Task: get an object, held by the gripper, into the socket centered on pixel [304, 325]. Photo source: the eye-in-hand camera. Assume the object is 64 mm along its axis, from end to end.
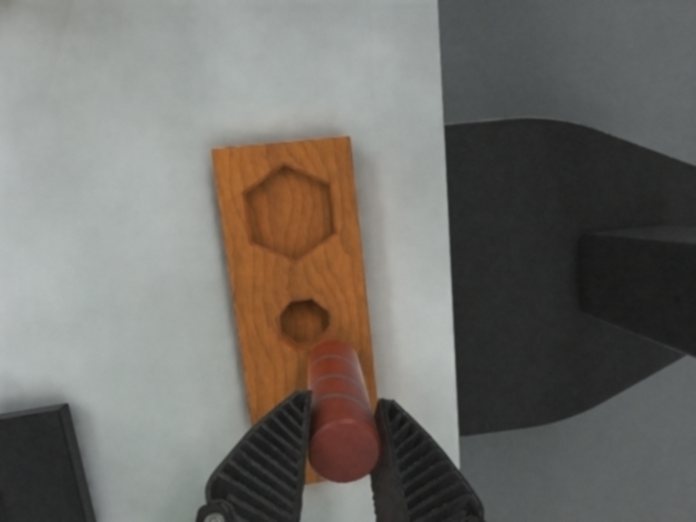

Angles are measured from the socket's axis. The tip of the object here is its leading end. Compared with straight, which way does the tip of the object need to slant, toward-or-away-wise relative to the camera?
Away from the camera
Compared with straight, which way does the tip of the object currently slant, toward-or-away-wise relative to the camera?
Toward the camera
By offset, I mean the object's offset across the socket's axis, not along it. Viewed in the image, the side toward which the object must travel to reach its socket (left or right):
Left
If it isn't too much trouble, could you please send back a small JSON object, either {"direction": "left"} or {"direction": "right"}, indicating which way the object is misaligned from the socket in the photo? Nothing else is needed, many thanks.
{"direction": "right"}
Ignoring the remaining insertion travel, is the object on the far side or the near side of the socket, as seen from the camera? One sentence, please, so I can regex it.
It is on the far side.
